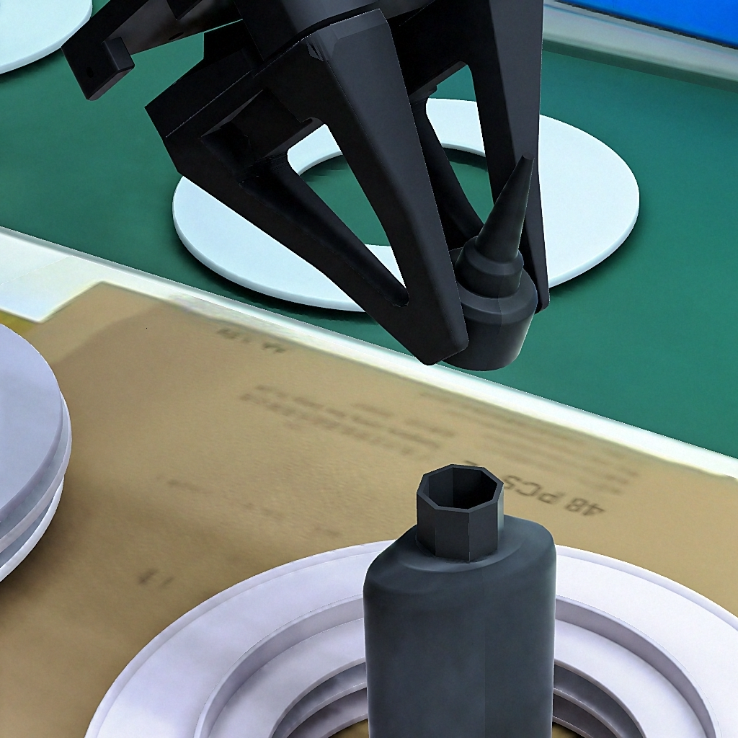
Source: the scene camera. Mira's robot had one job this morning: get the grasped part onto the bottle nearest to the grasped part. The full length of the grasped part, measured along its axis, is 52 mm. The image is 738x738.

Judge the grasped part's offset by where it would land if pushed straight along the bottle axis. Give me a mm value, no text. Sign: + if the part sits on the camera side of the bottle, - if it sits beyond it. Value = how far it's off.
-8.2

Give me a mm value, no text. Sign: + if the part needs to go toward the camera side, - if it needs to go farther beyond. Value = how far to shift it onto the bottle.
8.2

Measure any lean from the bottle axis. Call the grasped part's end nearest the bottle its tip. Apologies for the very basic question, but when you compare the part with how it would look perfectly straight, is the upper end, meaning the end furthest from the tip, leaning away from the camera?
No

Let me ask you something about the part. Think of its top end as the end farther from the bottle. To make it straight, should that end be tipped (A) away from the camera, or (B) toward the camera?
A

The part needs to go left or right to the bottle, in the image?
Left

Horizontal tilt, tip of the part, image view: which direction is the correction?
Right
